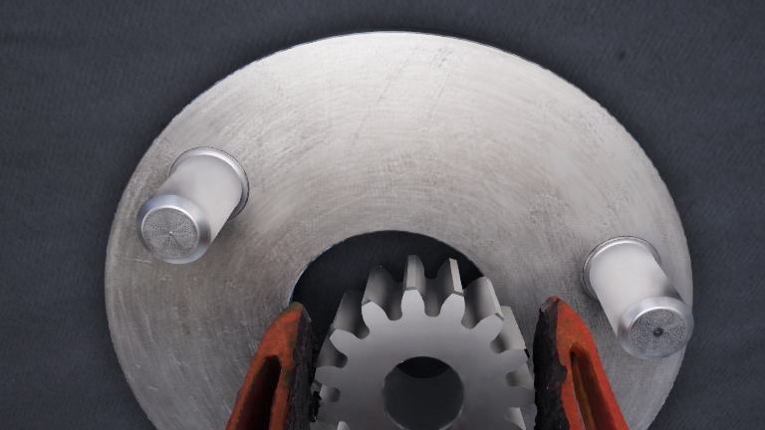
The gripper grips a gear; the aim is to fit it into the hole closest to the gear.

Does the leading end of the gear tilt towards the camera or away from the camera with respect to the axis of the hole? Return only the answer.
Away
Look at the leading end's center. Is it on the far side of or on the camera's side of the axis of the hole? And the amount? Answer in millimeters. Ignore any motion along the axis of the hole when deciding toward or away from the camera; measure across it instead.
Camera's side, 1.0 mm
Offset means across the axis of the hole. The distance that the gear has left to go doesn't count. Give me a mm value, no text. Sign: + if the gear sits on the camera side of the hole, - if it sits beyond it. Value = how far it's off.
1.0
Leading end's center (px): (423, 346)
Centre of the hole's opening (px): (392, 329)
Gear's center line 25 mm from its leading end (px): (423, 395)
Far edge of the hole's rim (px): (390, 416)
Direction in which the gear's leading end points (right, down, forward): [0.06, -0.18, 0.98]
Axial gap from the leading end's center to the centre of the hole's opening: 8.0 mm
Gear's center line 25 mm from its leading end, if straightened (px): (423, 419)
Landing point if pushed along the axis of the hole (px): (422, 327)
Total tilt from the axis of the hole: 12°
